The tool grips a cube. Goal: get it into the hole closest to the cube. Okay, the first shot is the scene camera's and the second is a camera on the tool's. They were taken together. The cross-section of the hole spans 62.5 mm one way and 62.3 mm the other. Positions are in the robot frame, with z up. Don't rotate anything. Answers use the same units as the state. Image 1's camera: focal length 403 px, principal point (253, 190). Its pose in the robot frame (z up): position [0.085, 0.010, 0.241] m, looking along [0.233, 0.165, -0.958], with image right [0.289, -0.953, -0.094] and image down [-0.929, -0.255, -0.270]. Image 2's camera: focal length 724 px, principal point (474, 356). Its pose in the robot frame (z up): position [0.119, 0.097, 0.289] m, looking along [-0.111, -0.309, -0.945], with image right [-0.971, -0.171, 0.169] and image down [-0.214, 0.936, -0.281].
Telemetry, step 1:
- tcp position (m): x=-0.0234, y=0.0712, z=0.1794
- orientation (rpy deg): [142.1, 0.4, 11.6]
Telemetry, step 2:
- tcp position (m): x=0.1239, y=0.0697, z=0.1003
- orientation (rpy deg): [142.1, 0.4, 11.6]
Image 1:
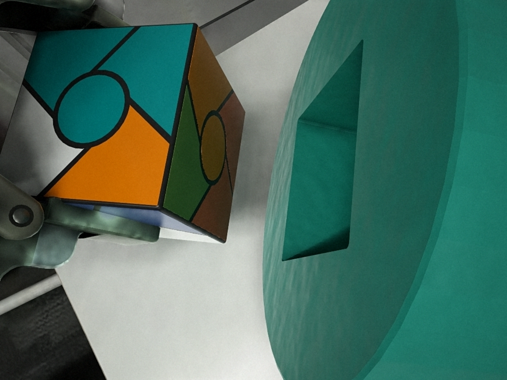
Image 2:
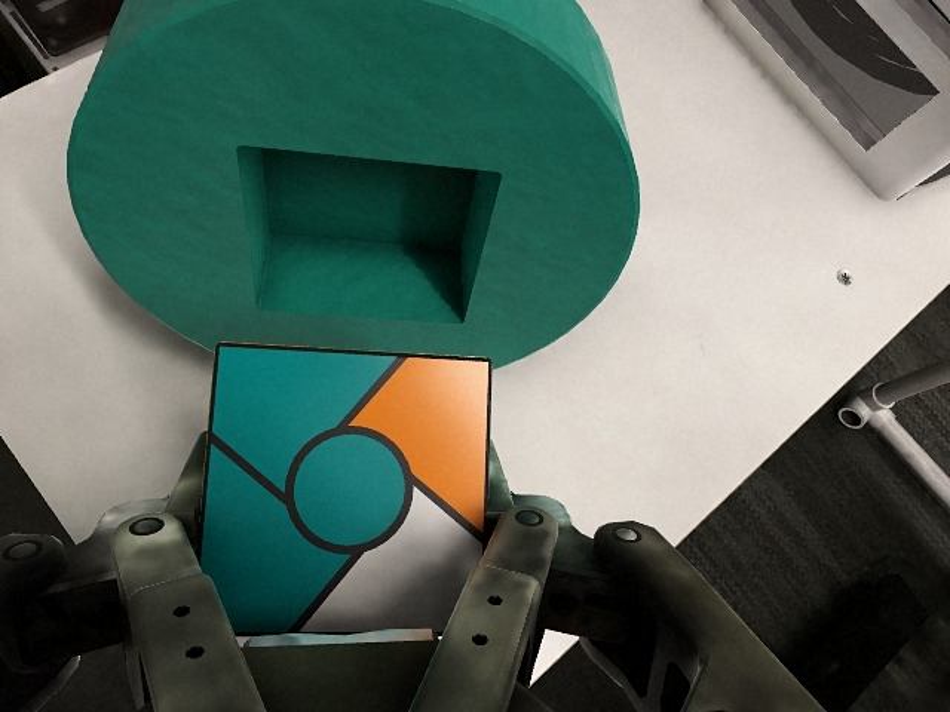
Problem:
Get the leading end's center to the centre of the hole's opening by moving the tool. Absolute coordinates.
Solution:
x=0.1289, y=0.0348, z=0.0931

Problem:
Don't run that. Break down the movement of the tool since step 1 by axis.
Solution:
x=0.1473, y=-0.0015, z=-0.0791
